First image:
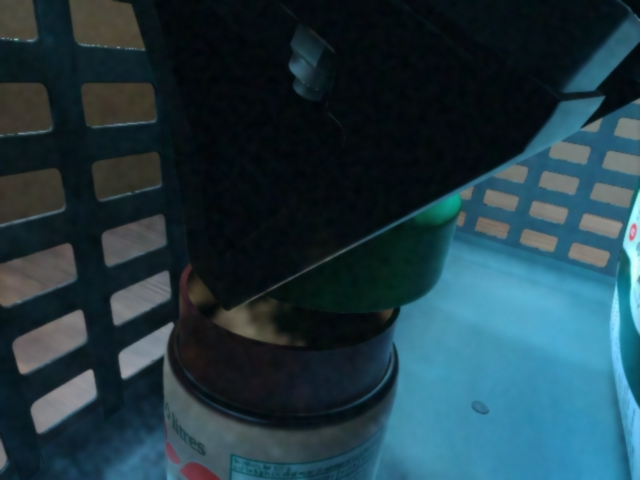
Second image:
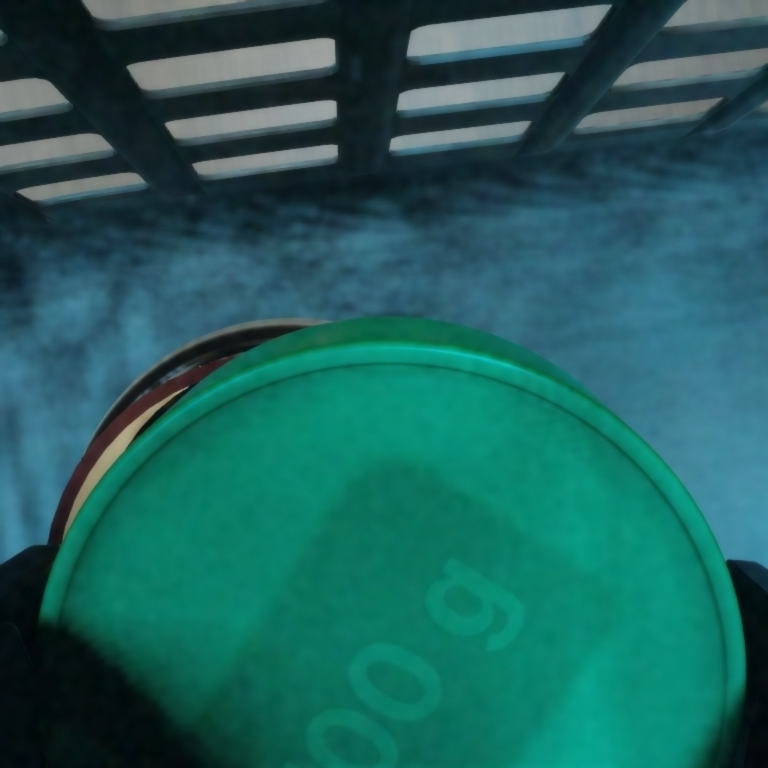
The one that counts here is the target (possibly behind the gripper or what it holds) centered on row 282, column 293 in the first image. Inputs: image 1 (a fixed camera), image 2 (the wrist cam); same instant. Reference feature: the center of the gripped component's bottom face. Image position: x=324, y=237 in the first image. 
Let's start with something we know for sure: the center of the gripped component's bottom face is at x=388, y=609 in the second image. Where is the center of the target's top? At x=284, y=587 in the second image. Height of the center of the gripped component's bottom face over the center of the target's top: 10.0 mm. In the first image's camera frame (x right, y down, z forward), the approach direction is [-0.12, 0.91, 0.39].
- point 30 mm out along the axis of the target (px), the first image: x=305, y=175
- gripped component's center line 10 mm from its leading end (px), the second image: x=389, y=649
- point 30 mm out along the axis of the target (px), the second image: x=267, y=689
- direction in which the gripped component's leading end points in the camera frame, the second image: [0.00, -0.15, 0.99]
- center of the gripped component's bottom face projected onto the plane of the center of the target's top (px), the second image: x=383, y=583
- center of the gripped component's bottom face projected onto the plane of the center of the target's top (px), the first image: x=320, y=268
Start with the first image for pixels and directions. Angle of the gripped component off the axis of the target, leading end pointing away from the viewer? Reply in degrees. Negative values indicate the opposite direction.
+6
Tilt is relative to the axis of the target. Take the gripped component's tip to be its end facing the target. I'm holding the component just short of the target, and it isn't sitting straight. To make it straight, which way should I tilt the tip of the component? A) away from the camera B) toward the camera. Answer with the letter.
B
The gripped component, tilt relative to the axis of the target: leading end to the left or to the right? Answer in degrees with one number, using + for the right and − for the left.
-1
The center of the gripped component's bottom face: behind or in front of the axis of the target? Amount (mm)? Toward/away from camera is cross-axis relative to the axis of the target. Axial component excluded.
behind, 10.2 mm
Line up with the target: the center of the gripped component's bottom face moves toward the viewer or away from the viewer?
toward
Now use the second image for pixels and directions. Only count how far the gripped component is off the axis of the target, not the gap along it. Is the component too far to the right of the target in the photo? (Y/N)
Y
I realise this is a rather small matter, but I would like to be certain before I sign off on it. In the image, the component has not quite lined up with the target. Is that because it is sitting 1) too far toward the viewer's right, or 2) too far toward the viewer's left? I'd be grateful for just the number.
1
